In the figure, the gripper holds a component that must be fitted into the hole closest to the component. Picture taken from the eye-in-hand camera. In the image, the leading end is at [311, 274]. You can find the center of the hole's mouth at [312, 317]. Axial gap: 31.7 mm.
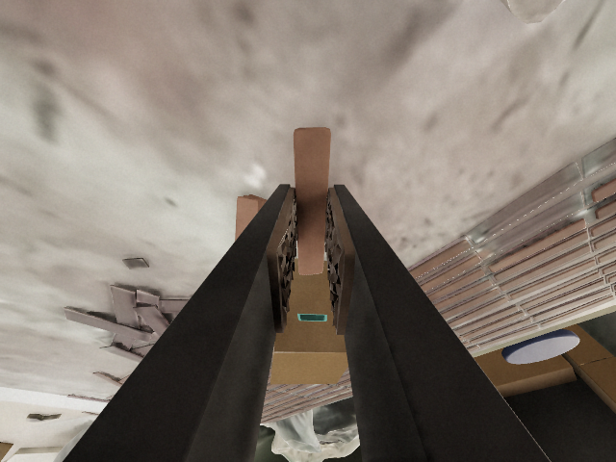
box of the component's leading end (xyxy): [298, 272, 322, 276]
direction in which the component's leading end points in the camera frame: [0.00, 0.83, 0.56]
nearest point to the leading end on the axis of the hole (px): [323, 281]
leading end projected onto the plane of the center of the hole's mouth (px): [302, 310]
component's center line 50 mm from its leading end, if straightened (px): [333, 179]
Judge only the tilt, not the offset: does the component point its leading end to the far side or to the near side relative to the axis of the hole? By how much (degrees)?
0°
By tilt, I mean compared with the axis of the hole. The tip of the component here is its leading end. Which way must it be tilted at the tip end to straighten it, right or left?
left
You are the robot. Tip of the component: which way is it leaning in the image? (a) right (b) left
a
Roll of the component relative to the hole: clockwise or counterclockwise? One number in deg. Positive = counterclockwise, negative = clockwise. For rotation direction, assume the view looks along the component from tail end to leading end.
4
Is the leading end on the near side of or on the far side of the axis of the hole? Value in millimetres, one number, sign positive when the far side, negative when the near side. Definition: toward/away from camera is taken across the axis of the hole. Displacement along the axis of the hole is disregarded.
2
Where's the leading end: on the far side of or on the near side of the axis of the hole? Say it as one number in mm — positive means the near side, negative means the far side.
-2
